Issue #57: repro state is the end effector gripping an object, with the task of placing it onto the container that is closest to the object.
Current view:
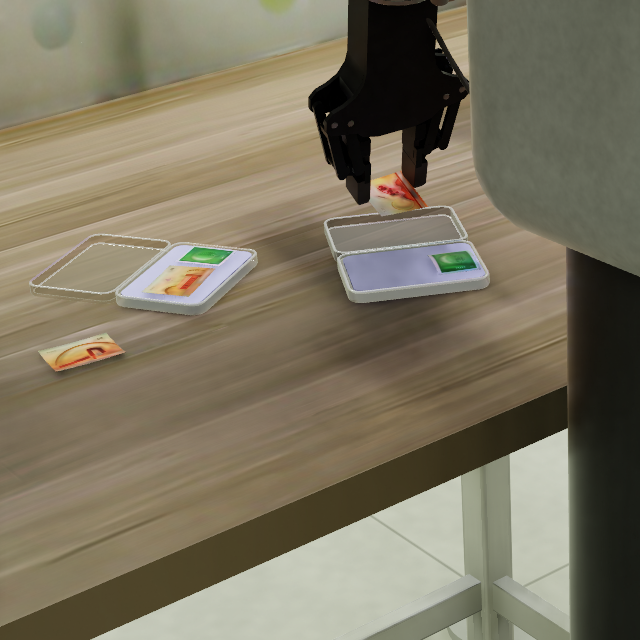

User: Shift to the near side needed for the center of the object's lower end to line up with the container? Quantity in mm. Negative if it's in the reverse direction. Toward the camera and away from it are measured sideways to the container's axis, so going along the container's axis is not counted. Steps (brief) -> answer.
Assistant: Bottom at (391, 195), container at (403, 247)
Gap along the axis ≈ 28.3 mm
Pushed straight on, it lands at (394, 239)
Its miss has a component of 8.4 px to the far side
Scale that way ≈ 0.65 px/mm
Offset = 8.4 / 0.65 = 12.9 mm
Answer: 12.9
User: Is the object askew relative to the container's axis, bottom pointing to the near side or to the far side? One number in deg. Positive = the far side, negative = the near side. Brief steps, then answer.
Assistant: Bottom at (391, 195)
10 mm back along its center line: (391, 181)
If it were straight, that would be at (390, 180)
The difference has a component of 1.3 px to the near side
At about 0.6 px/mm, that's 1.3 / 0.6 = 2.2 mm
Its tail end leans asin(2.2 / 10) = 13° that way, so its bottom points to the far side
Answer: 13
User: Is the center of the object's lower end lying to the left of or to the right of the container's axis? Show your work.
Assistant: Bottom at (391, 195), container at (403, 247)
Gap along the axis ≈ 28.3 mm
Pushed straight on, it lands at (394, 239)
Its miss has a component of 8.6 px left
Scale that way ≈ 1.67 px/mm
Offset = 8.6 / 1.67 = 5.1 mm
Answer: left
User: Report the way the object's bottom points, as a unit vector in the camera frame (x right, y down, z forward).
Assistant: [0.05, 0.79, 0.62]
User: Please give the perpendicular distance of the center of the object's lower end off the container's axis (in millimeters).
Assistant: 13.9 mm
